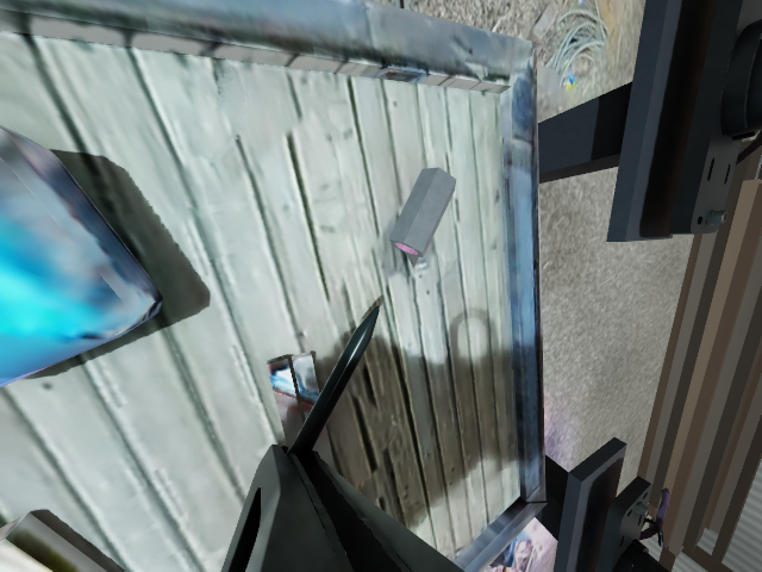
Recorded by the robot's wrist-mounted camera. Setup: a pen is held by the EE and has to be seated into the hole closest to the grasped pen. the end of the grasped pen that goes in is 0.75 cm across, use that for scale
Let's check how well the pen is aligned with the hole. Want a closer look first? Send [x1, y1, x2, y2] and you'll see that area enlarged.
[270, 210, 450, 390]
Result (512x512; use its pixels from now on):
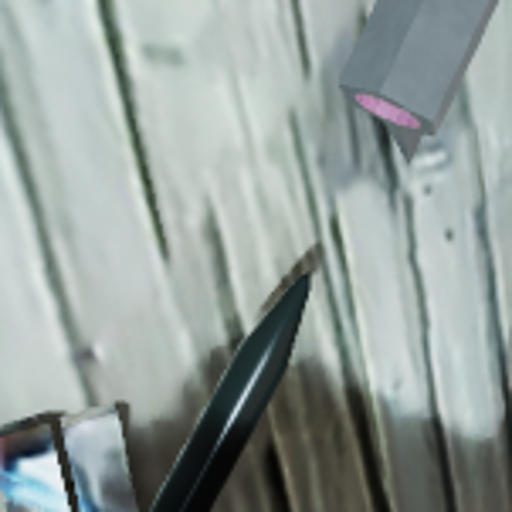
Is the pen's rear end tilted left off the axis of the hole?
yes
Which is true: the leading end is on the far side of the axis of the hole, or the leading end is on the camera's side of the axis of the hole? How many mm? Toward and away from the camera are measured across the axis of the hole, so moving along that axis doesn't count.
Hard to tell from this view: probably between 10 mm to the camera's side and 0 mm. A closer look or another angle would help.
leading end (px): (310, 269)
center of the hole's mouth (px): (387, 111)
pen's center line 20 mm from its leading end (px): (243, 394)
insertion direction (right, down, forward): [0.43, -0.90, 0.03]
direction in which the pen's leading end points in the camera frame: [0.48, -0.87, 0.11]
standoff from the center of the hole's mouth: 26 mm
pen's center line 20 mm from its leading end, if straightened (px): (250, 395)
